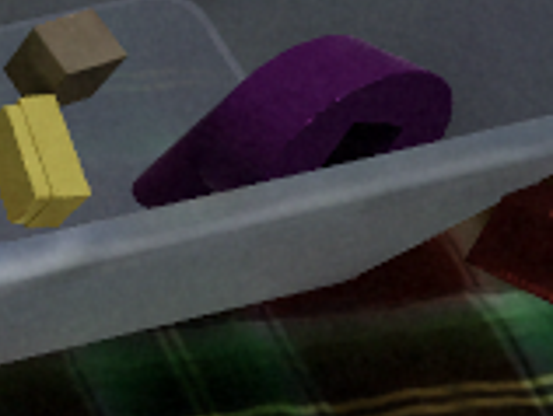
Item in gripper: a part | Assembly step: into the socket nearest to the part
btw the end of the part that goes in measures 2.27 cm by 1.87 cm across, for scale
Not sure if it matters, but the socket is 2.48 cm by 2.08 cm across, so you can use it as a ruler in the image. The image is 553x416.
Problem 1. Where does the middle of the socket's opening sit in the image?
(354, 158)

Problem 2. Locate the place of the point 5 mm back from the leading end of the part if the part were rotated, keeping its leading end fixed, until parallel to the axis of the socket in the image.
(527, 228)

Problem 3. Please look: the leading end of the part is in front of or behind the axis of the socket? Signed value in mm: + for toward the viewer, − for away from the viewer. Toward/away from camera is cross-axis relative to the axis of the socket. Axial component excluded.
5.2

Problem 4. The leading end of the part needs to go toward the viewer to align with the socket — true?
No

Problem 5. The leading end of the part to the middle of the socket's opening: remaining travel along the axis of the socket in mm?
51.3 mm

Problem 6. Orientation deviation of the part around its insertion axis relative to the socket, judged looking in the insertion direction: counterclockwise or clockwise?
counterclockwise

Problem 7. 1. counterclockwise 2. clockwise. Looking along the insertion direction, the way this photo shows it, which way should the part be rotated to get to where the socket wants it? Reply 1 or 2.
2

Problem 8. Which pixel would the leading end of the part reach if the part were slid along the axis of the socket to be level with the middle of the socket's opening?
(361, 137)

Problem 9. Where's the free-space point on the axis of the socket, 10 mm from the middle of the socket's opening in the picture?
(380, 172)

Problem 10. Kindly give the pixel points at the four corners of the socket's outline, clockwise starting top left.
(354, 122), (407, 124), (354, 192), (303, 191)

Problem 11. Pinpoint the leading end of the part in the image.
(510, 219)

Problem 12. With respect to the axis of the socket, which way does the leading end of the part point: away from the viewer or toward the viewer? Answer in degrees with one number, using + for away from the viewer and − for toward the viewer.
-6.2

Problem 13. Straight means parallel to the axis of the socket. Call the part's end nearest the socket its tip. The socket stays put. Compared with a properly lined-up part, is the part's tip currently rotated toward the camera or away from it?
The tip is rotated 6.2° toward the camera.

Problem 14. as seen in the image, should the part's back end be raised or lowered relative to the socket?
it should be lowered.
